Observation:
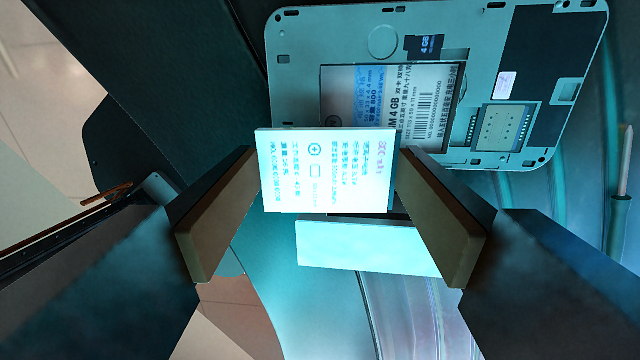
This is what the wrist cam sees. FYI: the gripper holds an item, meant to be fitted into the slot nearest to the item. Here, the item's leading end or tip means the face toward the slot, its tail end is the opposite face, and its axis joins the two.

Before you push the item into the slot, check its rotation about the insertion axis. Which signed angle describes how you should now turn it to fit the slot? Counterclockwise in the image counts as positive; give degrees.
-5°

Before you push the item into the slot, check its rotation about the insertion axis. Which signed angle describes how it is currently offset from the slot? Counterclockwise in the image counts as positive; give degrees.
+5°

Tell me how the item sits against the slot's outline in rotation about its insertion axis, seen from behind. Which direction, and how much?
Counterclockwise, 5 degrees

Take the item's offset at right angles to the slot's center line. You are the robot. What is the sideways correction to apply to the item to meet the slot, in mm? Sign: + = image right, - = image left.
+25.0 mm

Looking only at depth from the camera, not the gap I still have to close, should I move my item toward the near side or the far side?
Toward the far side.
